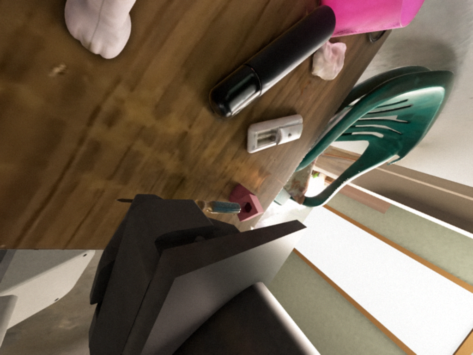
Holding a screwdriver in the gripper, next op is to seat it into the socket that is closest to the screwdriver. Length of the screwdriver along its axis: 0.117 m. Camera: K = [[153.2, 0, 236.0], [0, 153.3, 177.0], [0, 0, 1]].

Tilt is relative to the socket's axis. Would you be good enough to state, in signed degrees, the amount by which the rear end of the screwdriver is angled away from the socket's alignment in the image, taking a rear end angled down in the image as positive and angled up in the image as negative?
-3°
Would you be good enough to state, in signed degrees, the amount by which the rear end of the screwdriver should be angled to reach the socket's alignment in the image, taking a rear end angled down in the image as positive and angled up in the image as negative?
+3°
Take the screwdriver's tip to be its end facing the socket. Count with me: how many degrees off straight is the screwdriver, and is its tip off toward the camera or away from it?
27 degrees, toward the camera.
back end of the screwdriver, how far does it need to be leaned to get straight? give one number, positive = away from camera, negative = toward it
-27°
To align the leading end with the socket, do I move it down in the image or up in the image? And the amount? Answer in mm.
up, 1.4 mm
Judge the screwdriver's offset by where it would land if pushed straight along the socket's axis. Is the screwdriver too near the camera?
No
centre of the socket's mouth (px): [246, 207]
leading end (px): [238, 208]
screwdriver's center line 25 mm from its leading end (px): [221, 207]
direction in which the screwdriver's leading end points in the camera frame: [0.74, 0.18, 0.64]
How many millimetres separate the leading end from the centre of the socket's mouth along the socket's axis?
Unclear from this far: roughly 15 to 37 mm. A closer look would help.
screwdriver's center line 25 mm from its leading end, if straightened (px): [229, 208]
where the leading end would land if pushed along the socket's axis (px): [244, 208]
